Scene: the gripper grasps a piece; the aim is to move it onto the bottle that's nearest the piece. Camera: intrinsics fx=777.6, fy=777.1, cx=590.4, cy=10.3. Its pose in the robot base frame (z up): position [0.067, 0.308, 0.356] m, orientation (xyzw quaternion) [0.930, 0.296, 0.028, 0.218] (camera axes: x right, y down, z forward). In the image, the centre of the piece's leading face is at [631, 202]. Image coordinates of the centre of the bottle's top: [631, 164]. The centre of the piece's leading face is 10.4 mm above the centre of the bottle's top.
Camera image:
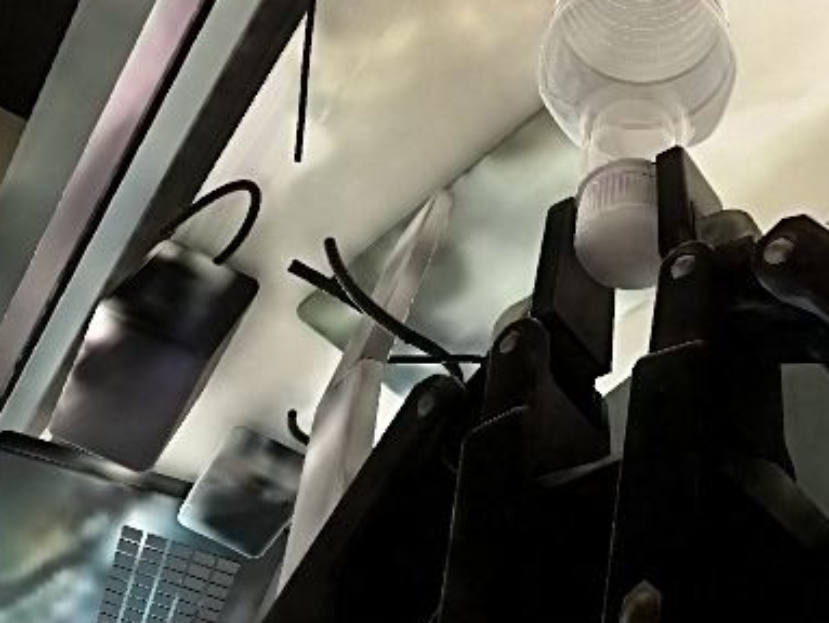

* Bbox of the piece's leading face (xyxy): [575, 156, 687, 246]
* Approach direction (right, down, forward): [0.08, -0.42, 0.90]
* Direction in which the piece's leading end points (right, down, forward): [0.05, -0.43, 0.90]
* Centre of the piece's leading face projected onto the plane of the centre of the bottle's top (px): [632, 176]

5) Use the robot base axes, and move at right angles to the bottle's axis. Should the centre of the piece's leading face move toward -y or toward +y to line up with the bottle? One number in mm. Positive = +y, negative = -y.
3

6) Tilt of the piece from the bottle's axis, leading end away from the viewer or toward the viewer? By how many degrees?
0 deg

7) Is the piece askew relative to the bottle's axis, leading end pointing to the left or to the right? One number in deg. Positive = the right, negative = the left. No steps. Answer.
-1

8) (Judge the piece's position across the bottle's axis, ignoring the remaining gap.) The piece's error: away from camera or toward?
Away from the camera.

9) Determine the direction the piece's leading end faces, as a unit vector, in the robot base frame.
[-0.02, -0.01, -1.00]

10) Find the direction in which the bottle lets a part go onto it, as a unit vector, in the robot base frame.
[0.00, 0.00, -1.00]

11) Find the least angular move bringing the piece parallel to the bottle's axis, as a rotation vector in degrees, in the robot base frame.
[1, -1, 0]
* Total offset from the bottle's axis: 4 mm
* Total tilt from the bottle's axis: 1 deg
